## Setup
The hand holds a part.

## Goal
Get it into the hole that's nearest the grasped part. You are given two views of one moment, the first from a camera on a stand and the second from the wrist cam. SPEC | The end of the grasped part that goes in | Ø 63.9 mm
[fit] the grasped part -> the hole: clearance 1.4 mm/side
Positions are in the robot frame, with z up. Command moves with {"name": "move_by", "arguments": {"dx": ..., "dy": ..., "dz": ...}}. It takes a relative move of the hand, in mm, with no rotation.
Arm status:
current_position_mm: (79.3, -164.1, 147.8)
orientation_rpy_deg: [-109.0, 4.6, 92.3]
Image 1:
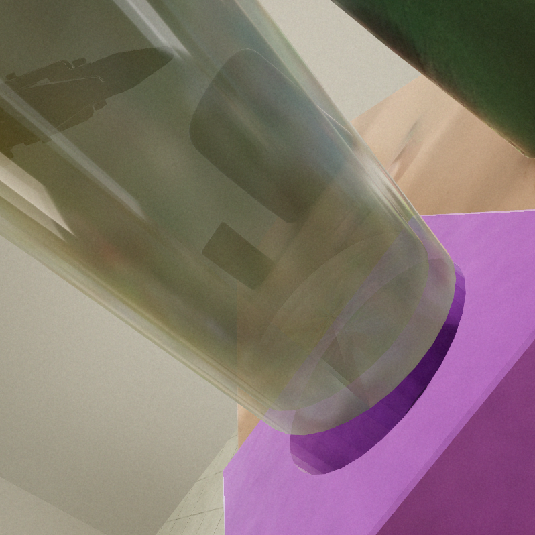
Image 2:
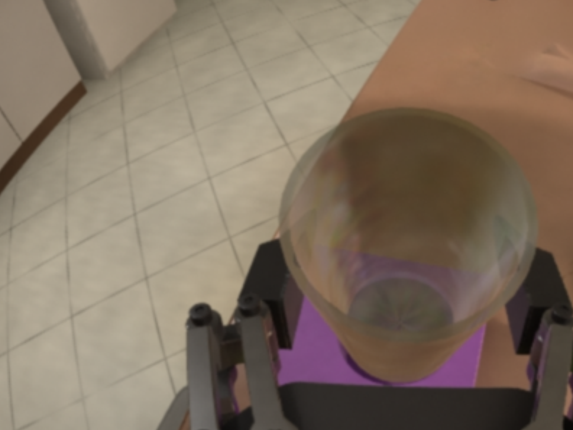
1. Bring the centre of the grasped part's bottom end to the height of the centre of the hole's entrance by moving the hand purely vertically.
{"name": "move_by", "arguments": {"dx": 0.0, "dy": 0.0, "dz": -11.0}}
